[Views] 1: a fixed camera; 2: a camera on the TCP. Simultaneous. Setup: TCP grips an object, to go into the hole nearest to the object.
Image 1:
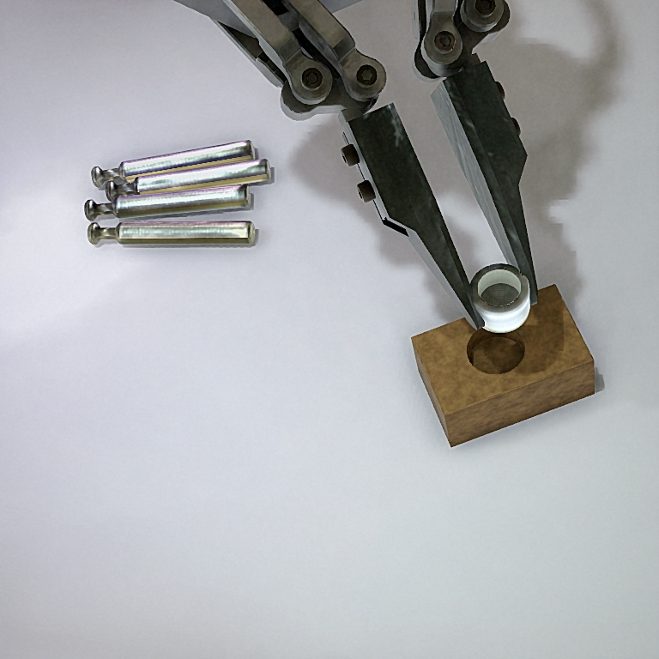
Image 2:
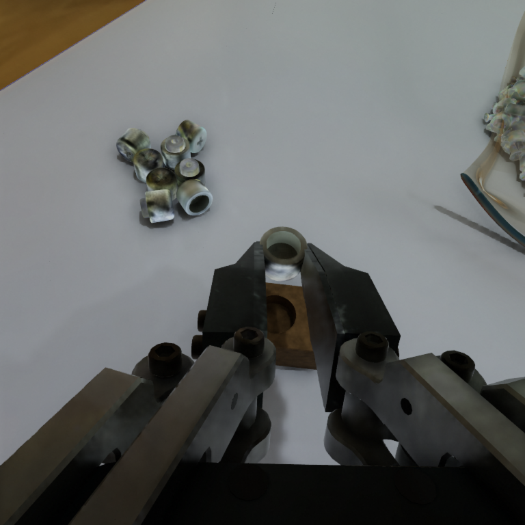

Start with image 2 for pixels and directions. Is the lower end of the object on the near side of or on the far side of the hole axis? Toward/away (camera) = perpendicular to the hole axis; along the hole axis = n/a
Far side
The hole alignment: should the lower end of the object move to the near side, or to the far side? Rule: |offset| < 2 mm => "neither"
Near side
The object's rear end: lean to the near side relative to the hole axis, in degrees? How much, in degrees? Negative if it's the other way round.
-0.7
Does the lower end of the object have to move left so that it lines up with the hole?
No
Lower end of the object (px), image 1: (501, 311)
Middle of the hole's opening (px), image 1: (495, 349)
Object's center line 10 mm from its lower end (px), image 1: (499, 291)
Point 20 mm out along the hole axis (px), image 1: (490, 310)
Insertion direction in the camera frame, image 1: [0.16, 0.51, 0.84]
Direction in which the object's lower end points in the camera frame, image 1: [0.15, 0.51, 0.85]
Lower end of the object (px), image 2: (280, 264)
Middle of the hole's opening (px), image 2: (275, 313)
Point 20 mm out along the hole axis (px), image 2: (280, 288)
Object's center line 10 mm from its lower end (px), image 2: (283, 247)
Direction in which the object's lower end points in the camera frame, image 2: [-0.06, 0.54, 0.84]
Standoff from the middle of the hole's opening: 26.7 mm
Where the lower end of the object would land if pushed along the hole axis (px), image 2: (273, 301)
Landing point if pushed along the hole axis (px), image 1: (507, 362)
